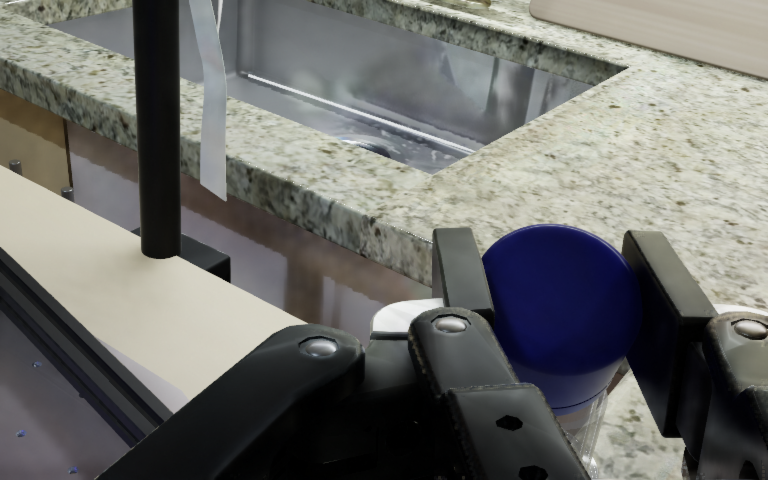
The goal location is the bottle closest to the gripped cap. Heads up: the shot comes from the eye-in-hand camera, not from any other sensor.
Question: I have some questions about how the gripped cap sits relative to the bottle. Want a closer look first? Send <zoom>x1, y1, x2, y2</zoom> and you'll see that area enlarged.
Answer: <zoom>400, 160, 720, 480</zoom>
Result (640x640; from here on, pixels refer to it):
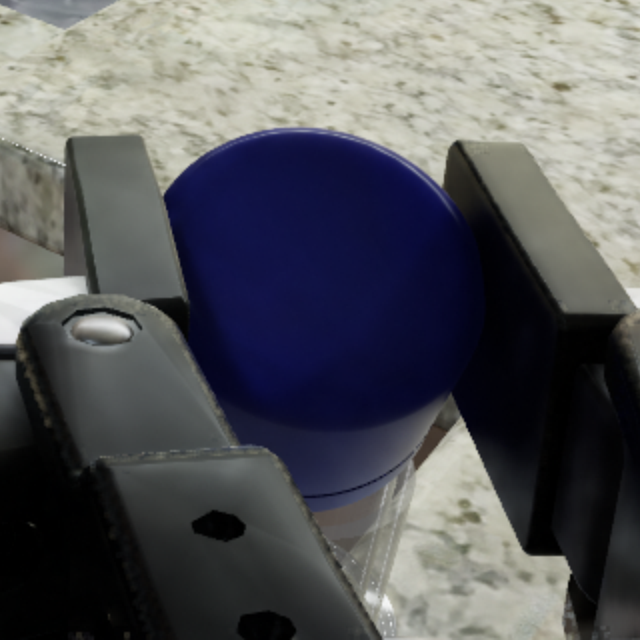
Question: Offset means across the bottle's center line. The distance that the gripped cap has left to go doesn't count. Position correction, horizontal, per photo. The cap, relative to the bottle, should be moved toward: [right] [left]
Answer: Right
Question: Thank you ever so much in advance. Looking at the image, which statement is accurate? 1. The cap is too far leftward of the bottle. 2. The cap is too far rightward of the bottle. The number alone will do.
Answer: 1
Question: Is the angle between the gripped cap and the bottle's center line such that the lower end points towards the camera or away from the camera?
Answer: away
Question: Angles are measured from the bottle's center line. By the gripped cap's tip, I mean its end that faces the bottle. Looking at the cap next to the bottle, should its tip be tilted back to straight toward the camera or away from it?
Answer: Its tip should be tilted back toward the camera.
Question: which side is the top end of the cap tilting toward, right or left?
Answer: right
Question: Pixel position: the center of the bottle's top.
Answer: (286, 452)
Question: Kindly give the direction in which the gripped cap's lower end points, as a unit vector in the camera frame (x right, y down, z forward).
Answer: [-0.01, 0.55, 0.84]
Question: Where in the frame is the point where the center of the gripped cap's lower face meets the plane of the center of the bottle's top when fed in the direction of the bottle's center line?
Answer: (265, 436)
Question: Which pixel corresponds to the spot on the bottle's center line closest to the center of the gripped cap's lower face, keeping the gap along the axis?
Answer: (301, 384)
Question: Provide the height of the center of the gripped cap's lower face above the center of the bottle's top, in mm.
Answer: 8.3 mm
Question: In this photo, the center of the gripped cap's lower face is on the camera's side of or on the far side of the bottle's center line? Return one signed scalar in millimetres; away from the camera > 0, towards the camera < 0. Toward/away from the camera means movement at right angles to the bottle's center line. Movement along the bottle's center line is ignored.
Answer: 1.7
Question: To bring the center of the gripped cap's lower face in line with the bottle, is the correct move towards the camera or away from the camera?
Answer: towards
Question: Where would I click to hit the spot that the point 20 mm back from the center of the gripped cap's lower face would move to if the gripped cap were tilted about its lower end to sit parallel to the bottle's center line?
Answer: (316, 192)
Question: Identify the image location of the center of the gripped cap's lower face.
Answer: (279, 369)
